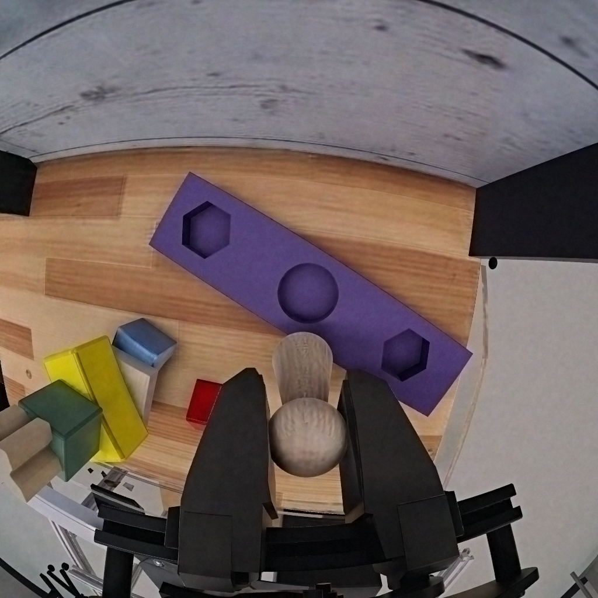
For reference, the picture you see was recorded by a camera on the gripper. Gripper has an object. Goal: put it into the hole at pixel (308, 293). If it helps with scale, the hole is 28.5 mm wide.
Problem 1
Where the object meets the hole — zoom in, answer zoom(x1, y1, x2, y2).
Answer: zoom(190, 240, 490, 540)
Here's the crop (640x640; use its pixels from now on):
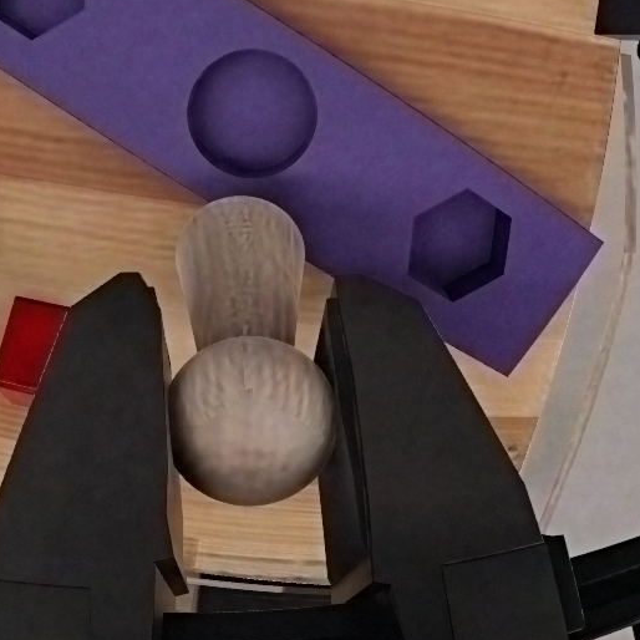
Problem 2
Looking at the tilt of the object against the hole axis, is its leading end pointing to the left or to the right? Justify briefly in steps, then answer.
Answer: Leading end at (240,255)
50 mm back along its center line: (249,420)
If it were straight, that would be at (231,397)
The difference has a component of 18.9 px to the right
At about 8.83 px/mm, that's 18.9 / 8.83 = 2.1 mm
Its back end leans asin(2.1 / 50) = 2° that way, so its leading end points to the left
Answer: Left
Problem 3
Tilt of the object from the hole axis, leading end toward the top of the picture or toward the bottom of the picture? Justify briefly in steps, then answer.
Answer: Leading end at (240,255)
50 mm back along its center line: (249,420)
If it were straight, that would be at (231,397)
The difference has a component of 23.5 px toward the bottom of the picture
At about 7.19 px/mm, that's 23.5 / 7.19 = 3.3 mm
Its back end leans asin(3.3 / 50) = 4° that way, so its leading end points toward the top of the picture
Answer: Up
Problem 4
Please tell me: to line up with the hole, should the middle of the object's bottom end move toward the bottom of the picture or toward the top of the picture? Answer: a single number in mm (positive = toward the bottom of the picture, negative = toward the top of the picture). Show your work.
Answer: Leading end at (240,255), hole at (252,114)
Gap along the axis ≈ 25.8 mm
Pushed straight in, it lands at (242,218)
Its miss has a component of 104.3 px toward the bottom of the picture
Scale that way ≈ 4.45 px/mm
Offset = 104.3 / 4.45 = 23.4 mm
Answer: -23.4
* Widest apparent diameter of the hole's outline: 130 px
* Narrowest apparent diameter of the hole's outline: 129 px
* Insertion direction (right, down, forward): [0.03, -0.13, 0.99]
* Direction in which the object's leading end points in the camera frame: [-0.01, -0.19, 0.98]
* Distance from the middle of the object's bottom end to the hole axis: 23.5 mm
